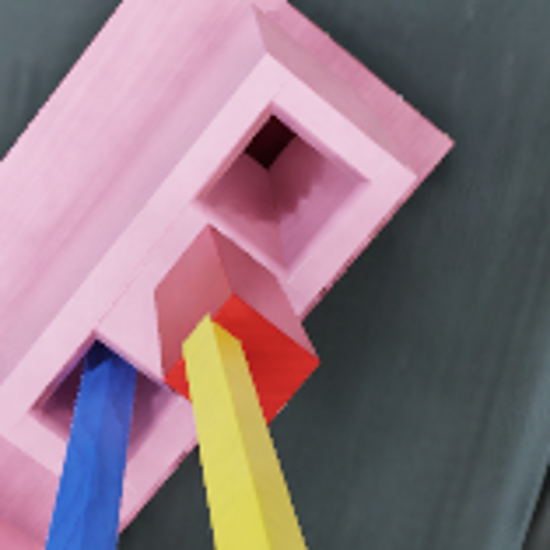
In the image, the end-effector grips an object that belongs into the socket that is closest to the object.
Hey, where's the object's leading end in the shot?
(214, 283)

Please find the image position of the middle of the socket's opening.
(280, 192)

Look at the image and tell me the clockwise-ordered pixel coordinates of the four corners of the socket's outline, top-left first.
(271, 103), (369, 183), (288, 279), (191, 202)

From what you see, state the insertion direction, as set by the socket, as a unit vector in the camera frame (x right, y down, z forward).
[-0.01, -0.37, 0.93]

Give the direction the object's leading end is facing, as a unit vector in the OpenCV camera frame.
[-0.06, -0.29, 0.95]

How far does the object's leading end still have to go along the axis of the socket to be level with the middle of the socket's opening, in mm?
Can't tell exactly when looking along the axis: probably 6 to 34 mm. A side view would settle it.

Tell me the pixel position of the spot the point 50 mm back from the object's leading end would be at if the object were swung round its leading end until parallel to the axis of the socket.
(218, 380)

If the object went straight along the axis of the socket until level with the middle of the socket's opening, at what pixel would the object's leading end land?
(214, 263)

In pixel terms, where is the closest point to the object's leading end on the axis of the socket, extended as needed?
(283, 209)

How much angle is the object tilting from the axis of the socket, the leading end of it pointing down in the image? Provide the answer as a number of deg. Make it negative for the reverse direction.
4

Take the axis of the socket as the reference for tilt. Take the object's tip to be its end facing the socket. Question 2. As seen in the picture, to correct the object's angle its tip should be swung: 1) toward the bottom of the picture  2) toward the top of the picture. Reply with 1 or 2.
2

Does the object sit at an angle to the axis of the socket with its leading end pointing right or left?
left

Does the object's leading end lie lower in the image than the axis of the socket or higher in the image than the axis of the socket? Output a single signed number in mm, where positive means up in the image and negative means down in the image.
-12.6

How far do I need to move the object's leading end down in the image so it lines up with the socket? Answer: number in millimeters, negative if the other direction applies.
-12.6
